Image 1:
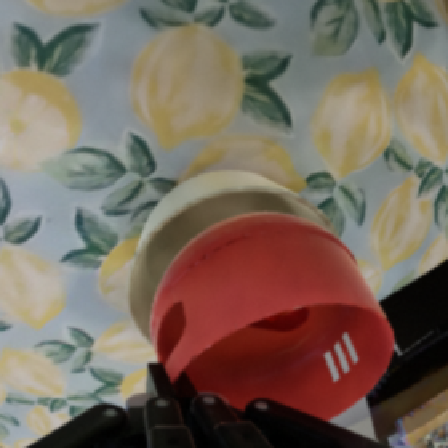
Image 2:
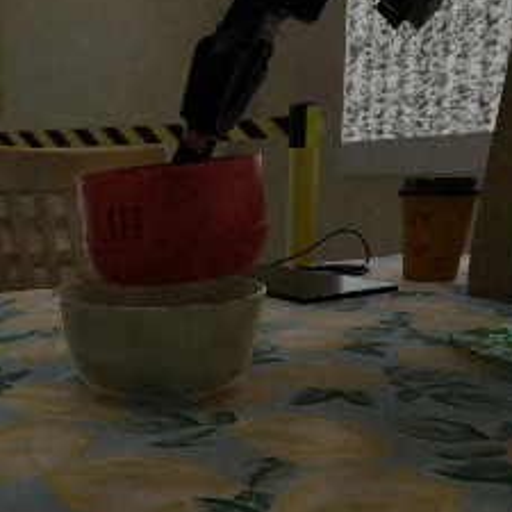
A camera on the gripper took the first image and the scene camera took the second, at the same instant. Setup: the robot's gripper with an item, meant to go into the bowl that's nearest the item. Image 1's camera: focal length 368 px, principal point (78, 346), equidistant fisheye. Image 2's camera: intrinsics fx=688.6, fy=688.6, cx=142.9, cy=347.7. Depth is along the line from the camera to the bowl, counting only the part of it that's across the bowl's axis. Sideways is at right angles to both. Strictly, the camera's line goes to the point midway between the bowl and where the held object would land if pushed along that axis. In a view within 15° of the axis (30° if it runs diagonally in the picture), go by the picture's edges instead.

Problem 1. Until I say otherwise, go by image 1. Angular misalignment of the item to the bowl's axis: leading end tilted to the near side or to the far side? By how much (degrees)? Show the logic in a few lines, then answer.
If it were straight, the item would be seen about 42° from end-on
It's seen about 47° from end-on
Its tail end leans 47 - 42 = 5° to the far side, so its leading end points to the near side
=> Near side, 5°
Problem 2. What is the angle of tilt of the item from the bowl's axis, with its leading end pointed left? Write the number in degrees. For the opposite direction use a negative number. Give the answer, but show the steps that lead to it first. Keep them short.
Leading end at (249, 290)
50 mm back along its center line: (274, 360)
If it were straight, that would be at (272, 355)
The difference has a component of 0.9 px right
At about 1.96 px/mm, that's 0.9 / 1.96 = 0.5 mm
Its tail end leans asin(0.5 / 50) = 1° that way, so its leading end points left
=> 1
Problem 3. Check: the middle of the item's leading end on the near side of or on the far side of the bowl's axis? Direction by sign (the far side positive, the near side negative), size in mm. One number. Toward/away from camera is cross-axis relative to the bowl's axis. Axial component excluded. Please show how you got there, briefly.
Image 1: leading end at (249, 290), bowl at (241, 294)
Image 2: leading end at (177, 270), bowl at (158, 287)
Let g be the gap along the axis, d the offset away from image 1's camera, and s the offset to the right in image 1
s ≈ 5.4 mm
In image 1 it looks -0.9 mm out along the axis: 0.67 g + 0.74 d - 0.01 s = -0.9
In image 2 it looks 11.7 mm out along the axis: 0.99 g - 0.04 d - 0.16 s = 11.7
Solving: g = 12.2 mm, d = -12.2 mm
=> -12.2
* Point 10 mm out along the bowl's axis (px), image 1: (245, 305)
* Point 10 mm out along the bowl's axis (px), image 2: (158, 273)
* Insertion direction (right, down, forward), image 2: [0.03, 0.97, 0.25]
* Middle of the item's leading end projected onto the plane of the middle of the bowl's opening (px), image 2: (178, 287)
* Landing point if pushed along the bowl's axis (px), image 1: (244, 277)
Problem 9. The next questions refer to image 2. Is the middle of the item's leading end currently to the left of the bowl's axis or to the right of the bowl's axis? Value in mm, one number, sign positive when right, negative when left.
13.3
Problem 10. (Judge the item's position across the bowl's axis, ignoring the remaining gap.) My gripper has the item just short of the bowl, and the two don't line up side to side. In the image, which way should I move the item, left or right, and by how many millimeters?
Left, 13.3 mm
